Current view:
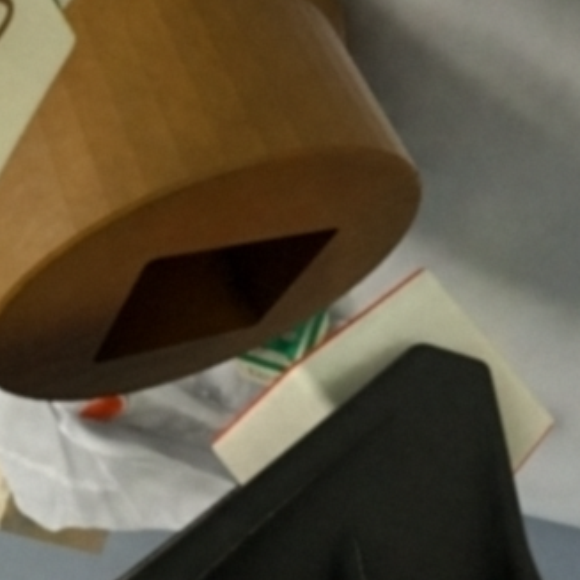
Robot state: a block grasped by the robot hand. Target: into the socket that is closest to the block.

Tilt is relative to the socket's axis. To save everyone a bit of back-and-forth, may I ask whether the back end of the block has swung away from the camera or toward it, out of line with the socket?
Away

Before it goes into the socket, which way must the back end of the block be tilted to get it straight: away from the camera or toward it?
The back end must be tilted 10° toward the camera.

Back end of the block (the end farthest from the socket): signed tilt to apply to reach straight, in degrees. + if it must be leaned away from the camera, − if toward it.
-10°

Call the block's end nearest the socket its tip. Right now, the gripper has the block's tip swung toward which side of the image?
Left

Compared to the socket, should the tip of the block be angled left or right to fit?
Right.

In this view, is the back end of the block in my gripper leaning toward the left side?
No

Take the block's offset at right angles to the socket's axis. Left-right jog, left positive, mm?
10.9 mm

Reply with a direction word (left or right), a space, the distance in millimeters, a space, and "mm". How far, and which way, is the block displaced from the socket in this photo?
right 10.9 mm

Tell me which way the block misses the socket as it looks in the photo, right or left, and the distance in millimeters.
Right, 10.9 millimeters

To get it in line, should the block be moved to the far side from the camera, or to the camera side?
To the far side from the camera, 15.3 mm.

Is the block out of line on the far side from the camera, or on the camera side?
On the camera side, 15.3 mm.
